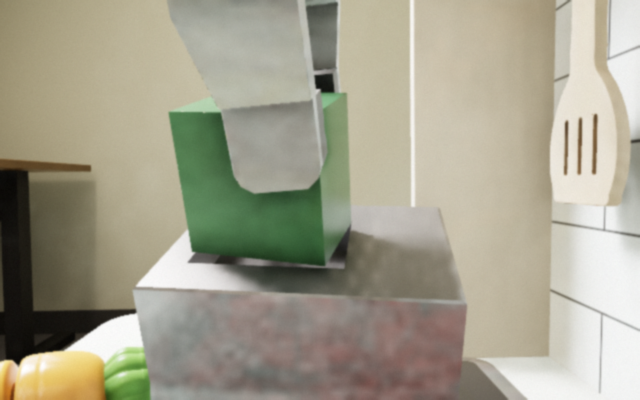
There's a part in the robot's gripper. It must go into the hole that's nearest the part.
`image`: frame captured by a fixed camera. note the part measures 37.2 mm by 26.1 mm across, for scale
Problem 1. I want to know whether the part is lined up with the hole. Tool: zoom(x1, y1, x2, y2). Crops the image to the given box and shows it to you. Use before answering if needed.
zoom(160, 70, 450, 360)
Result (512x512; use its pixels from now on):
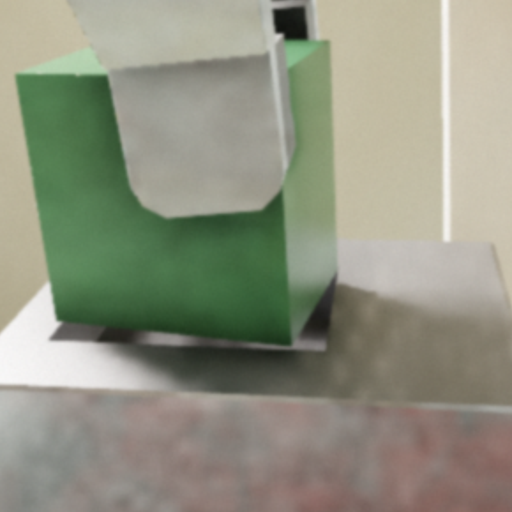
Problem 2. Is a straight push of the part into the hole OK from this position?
No. Roll the part 10° anticlockwise, as seen from its back end. Then guide it straight in.
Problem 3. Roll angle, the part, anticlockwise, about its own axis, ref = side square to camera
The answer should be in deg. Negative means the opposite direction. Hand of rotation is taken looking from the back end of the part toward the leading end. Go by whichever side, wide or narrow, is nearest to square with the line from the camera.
-25
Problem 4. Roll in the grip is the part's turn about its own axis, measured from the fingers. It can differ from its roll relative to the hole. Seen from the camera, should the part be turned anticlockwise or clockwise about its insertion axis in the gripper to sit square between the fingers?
Anticlockwise
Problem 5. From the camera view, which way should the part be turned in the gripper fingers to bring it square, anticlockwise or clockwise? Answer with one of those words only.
anticlockwise
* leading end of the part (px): (203, 294)
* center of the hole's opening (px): (204, 300)
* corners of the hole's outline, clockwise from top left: (110, 261), (338, 267), (325, 350), (47, 340)
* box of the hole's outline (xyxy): [47, 261, 338, 350]
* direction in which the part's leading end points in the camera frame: [0.05, 0.93, 0.37]
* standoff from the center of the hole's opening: 1.1 mm
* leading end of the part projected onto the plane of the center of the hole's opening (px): (203, 300)
